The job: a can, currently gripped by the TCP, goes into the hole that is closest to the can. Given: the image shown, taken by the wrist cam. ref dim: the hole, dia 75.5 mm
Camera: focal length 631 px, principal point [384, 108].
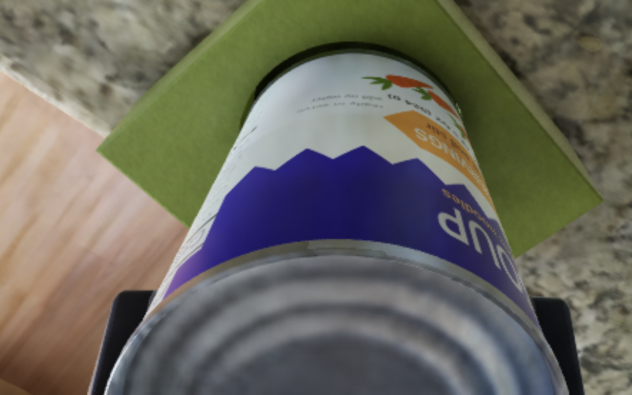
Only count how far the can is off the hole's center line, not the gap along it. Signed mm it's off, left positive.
-1 mm
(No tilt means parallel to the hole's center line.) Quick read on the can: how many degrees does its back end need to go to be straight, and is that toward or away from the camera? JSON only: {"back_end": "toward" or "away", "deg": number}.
{"back_end": "away", "deg": 5}
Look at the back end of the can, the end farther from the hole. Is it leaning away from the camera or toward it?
Toward it
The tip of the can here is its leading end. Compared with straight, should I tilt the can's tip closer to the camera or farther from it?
Closer to the camera.
